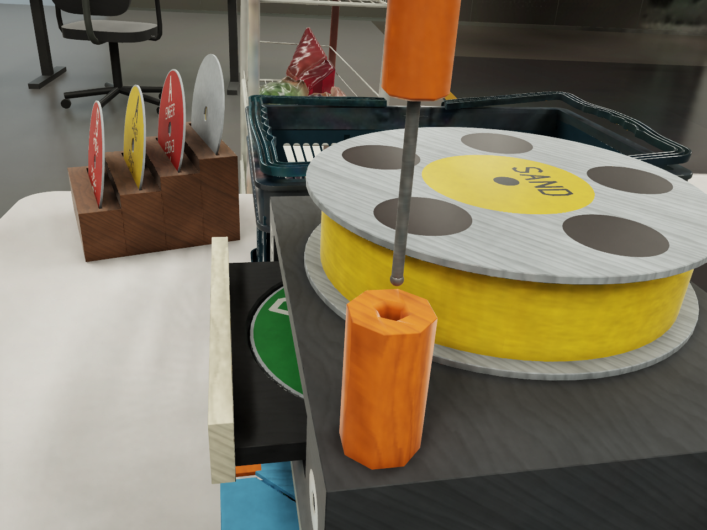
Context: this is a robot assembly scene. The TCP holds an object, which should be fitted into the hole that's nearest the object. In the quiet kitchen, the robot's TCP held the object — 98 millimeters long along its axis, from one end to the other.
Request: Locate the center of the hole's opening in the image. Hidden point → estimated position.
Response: (391, 310)
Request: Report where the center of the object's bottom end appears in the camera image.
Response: (396, 285)
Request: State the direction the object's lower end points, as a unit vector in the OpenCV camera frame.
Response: [-0.05, 0.89, 0.46]
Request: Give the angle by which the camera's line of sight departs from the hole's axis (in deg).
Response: 59 degrees
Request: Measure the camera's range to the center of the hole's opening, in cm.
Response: 16.4 cm
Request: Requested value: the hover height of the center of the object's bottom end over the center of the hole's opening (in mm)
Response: 7 mm
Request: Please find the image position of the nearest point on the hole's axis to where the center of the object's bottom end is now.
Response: (393, 287)
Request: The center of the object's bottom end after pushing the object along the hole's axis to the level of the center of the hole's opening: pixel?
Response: (394, 307)
